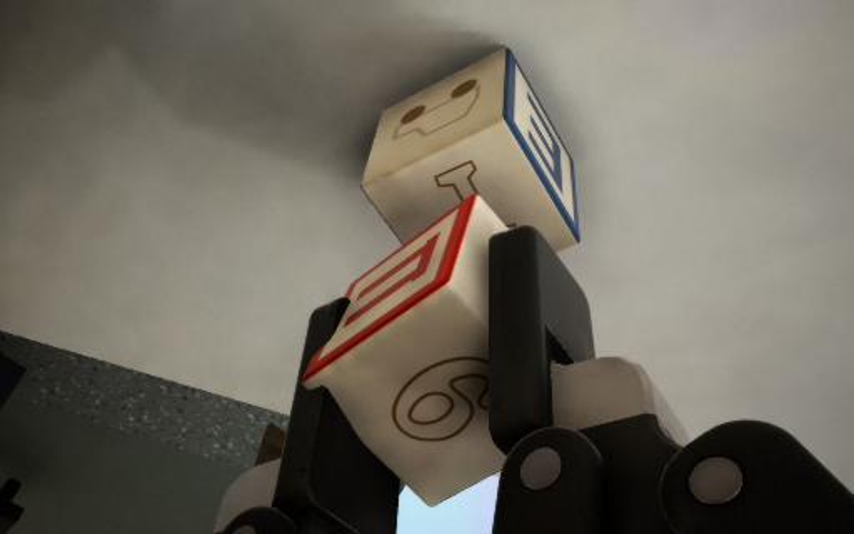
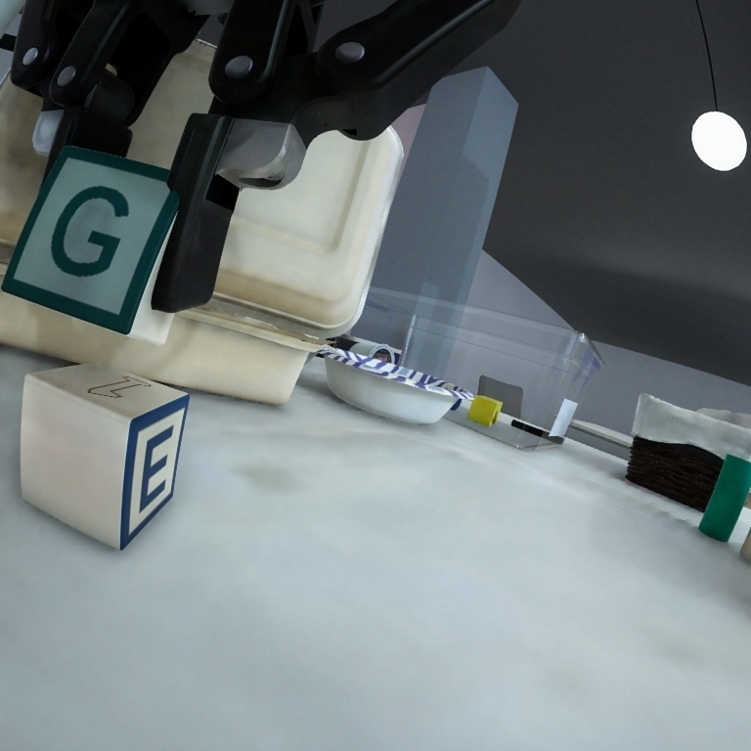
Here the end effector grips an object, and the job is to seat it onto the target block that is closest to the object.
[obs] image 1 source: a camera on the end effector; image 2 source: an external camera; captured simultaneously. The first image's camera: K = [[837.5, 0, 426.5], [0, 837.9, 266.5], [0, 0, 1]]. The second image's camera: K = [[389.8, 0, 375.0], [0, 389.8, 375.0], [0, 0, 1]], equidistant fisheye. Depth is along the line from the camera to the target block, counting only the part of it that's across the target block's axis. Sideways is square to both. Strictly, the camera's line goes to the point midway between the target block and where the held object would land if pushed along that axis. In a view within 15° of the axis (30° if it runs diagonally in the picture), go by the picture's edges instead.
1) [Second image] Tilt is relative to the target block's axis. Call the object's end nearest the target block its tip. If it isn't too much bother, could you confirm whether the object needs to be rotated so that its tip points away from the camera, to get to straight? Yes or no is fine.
Yes

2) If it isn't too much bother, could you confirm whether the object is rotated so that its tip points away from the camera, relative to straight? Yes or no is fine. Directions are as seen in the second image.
No

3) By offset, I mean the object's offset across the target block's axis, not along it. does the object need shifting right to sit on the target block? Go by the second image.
yes

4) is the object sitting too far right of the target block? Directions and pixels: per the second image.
no

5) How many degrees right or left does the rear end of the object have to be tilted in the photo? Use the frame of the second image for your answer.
5.8° left.

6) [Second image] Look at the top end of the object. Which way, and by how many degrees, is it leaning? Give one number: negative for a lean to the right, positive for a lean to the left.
-5.8°

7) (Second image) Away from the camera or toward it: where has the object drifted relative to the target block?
Toward it

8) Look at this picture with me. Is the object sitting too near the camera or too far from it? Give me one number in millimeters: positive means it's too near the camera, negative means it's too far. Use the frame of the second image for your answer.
+4 mm

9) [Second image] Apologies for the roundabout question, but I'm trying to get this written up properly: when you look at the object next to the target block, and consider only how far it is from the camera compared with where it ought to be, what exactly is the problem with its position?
It's too close to the camera
